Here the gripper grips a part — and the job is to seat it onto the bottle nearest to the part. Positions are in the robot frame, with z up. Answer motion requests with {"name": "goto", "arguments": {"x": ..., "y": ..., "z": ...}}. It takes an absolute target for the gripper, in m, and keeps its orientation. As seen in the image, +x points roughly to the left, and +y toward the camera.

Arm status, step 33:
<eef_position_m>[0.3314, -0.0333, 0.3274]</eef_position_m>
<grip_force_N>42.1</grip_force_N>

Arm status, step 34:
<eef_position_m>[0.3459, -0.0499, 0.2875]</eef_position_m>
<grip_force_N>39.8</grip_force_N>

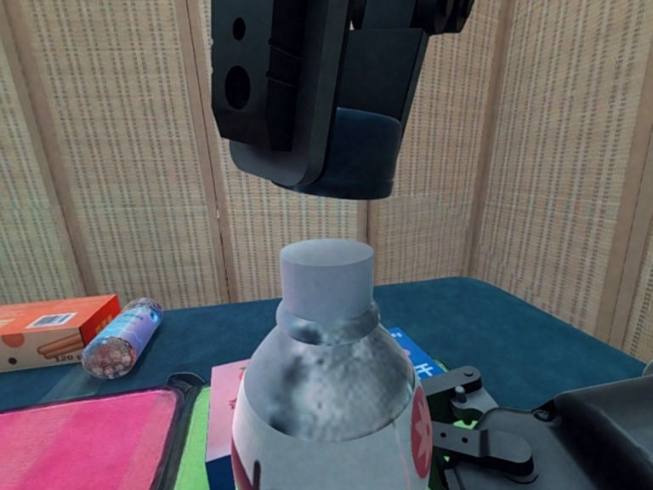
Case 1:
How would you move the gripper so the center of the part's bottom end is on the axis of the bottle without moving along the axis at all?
{"name": "goto", "arguments": {"x": 0.3471, "y": -0.0512, "z": 0.2875}}
